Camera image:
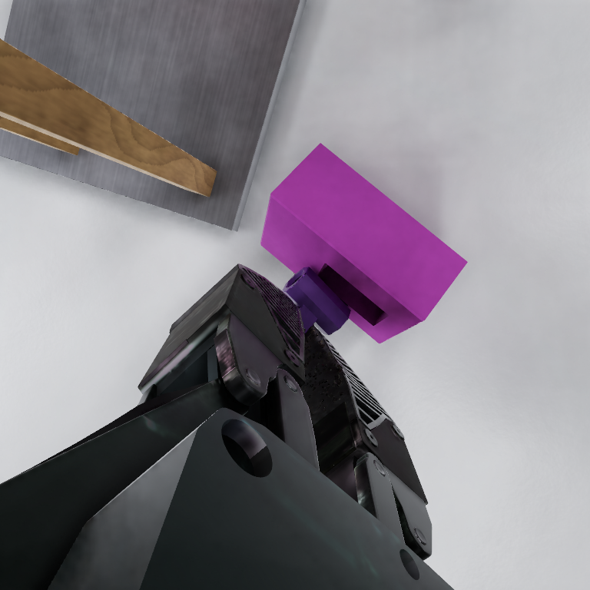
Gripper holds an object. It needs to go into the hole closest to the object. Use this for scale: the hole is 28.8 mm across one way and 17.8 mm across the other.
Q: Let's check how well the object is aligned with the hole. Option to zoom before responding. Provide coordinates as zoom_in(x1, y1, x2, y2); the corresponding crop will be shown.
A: zoom_in(260, 210, 450, 400)
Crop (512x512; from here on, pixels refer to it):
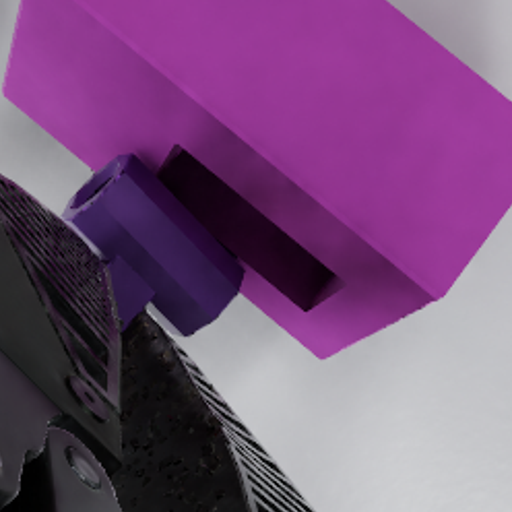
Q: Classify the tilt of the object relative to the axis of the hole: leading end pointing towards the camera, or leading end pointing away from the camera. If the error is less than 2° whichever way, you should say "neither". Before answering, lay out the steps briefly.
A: If it were straight, the object would be seen about 69° from end-on
It's seen about 75° from end-on
Its back end leans 75 - 69 = 6° away from the camera, so its leading end points towards the camera
=> Towards
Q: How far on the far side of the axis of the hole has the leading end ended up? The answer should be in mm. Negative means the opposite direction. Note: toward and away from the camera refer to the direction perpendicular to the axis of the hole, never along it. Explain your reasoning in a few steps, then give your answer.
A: Leading end at (183, 212), hole at (243, 231)
Gap along the axis ≈ 0.8 mm
Pushed straight in, it lands at (186, 208)
Its miss has a component of 19.2 px away from the camera
Scale that way ≈ 2.61 px/mm
Offset = 19.2 / 2.61 = 7.4 mm
=> 7.4
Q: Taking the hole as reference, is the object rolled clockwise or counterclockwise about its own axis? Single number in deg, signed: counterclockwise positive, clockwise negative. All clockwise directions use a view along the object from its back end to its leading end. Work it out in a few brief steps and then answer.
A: Across its leading end, its midline runs from (125, 152) to (238, 270)
Matched to the hole, that would run from (120, 156) to (246, 269)
So it's rolled about 18° clockwise
=> -18
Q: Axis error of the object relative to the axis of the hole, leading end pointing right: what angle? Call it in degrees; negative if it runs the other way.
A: 2
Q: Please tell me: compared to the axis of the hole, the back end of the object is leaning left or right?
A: Left
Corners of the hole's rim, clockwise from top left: (176, 142), (348, 284), (305, 312), (150, 183)
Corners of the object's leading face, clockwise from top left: (116, 154), (135, 151), (250, 272), (226, 269)
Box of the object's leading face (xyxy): [116, 151, 250, 272]
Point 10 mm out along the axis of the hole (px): (199, 285)
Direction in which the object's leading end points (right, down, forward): [0.66, -0.72, 0.20]
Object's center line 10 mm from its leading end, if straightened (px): (139, 264)
